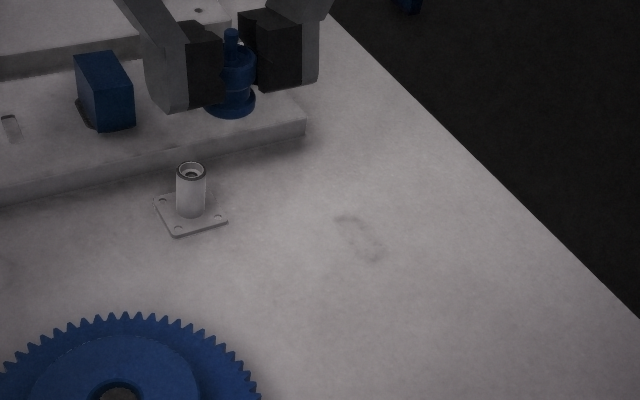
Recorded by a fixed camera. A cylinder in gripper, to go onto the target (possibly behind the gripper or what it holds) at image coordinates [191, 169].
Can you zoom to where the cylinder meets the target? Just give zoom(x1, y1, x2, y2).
zoom(110, 10, 320, 220)
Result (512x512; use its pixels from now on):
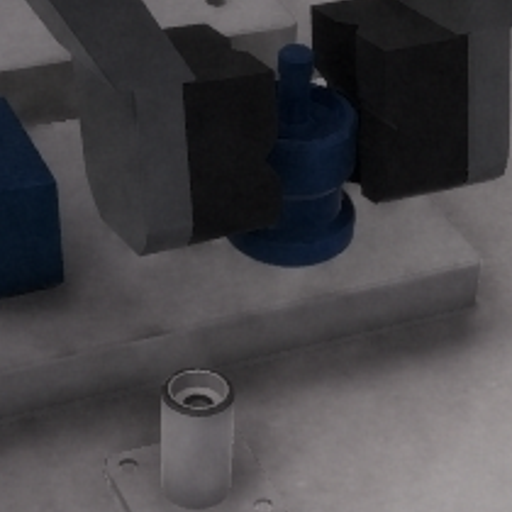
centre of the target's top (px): (198, 389)
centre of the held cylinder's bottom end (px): (288, 230)
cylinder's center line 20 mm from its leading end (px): (297, 69)
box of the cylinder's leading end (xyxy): [222, 192, 353, 269]
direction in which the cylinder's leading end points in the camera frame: [-0.13, 0.73, 0.67]
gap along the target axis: 21 mm
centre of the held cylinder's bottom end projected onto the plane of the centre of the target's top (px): (280, 375)
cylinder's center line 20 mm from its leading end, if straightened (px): (297, 69)
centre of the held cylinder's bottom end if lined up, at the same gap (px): (200, 242)
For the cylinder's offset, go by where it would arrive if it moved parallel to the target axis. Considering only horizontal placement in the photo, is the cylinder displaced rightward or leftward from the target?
It's displaced rightward.
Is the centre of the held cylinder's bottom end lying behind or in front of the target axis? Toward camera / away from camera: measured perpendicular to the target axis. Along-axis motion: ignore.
behind
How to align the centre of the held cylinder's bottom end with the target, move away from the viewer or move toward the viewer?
toward
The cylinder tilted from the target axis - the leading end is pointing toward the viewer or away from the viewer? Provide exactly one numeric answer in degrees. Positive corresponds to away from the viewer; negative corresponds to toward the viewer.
0
